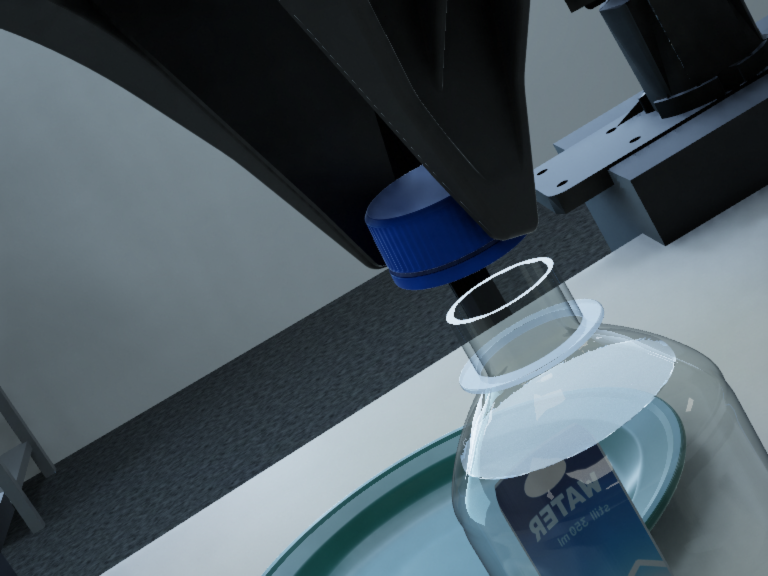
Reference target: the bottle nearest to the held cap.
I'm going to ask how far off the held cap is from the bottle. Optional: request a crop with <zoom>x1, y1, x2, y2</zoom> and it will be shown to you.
<zoom>360, 140, 630, 410</zoom>
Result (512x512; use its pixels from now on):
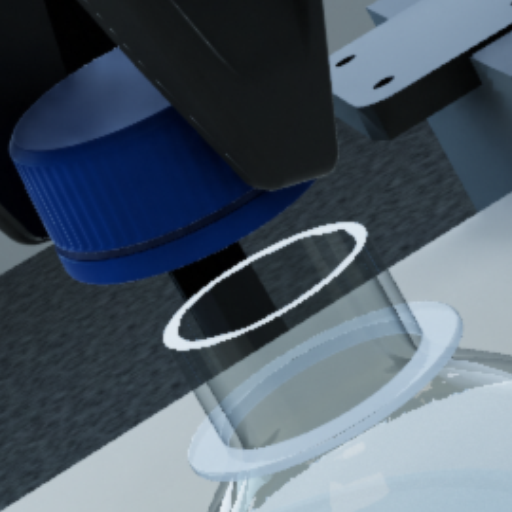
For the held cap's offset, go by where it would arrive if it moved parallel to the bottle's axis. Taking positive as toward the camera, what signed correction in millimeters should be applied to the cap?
+2.2 mm
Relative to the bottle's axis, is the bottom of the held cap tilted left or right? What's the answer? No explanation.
left
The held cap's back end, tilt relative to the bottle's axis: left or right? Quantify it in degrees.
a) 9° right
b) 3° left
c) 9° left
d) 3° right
d
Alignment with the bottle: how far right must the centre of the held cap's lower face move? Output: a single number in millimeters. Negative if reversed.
+1.9
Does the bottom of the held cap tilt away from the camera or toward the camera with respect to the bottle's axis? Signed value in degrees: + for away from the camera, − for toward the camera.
+5
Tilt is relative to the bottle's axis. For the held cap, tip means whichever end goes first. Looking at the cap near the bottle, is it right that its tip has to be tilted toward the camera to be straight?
Yes
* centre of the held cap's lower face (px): [197, 206]
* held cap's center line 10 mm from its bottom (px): [156, 123]
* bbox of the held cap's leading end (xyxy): [66, 130, 331, 285]
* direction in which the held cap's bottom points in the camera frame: [0.44, 0.84, 0.33]
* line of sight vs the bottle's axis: 74°
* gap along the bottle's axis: 10.2 mm
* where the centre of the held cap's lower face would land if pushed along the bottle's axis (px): [245, 289]
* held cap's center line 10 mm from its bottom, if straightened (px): [150, 124]
